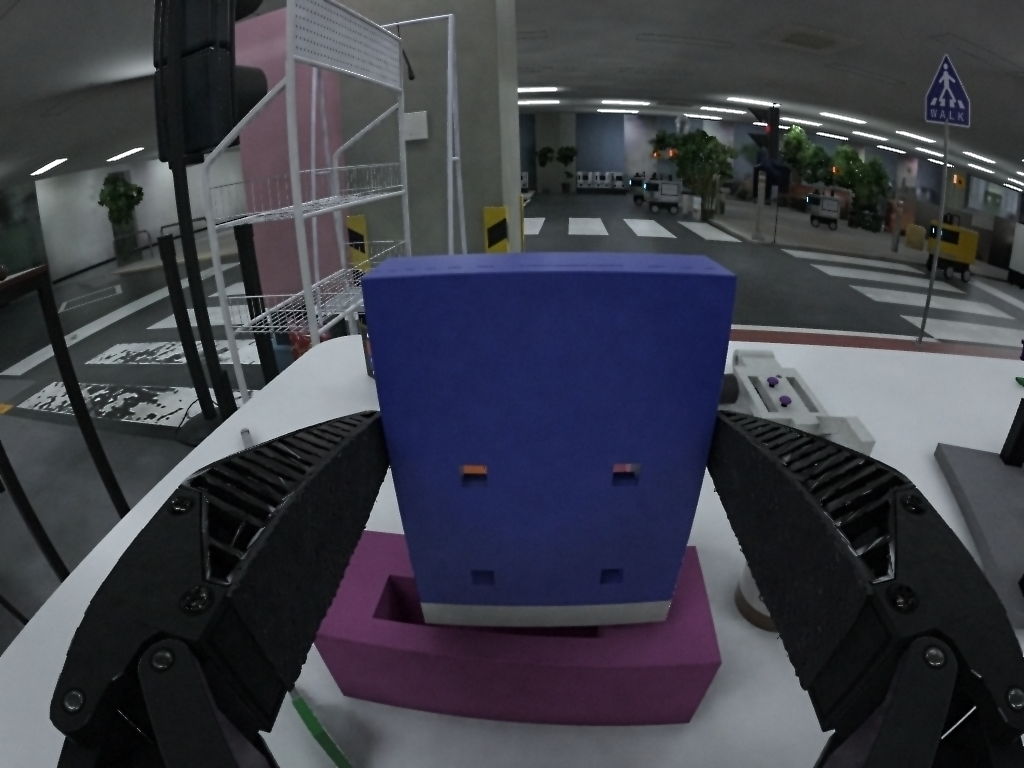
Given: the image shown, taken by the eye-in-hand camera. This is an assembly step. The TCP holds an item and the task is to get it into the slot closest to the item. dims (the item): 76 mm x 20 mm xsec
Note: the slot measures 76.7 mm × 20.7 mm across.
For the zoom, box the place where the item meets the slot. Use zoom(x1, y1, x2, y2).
zoom(250, 170, 790, 710)
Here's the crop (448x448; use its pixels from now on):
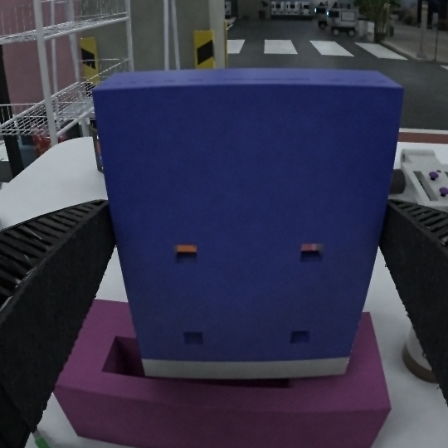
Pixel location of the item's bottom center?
[245, 359]
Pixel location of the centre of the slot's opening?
[198, 363]
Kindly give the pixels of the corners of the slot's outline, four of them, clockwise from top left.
[115, 335], [293, 348], [294, 388], [101, 371]
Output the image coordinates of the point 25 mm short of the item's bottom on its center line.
[246, 315]
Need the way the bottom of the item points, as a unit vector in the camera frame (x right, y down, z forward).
[0.03, 0.90, 0.44]
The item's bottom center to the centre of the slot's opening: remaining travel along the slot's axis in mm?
4 mm
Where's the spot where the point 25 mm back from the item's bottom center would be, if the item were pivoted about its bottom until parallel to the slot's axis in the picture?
[246, 315]
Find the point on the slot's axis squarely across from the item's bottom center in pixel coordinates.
[197, 356]
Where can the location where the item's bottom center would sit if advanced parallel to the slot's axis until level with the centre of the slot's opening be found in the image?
[245, 365]
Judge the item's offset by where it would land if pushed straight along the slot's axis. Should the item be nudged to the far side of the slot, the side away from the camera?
Yes
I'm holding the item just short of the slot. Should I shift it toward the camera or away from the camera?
I should shift it away from the camera.
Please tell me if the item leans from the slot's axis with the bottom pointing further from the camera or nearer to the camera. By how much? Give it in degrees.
0°
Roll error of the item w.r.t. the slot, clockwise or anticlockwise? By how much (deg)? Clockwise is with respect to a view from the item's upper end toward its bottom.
Anticlockwise, 4°
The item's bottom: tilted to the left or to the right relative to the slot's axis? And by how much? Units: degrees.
0°
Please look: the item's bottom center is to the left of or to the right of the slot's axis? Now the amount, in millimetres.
Right, 19 mm
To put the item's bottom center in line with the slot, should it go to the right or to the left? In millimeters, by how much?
Left, 19 mm
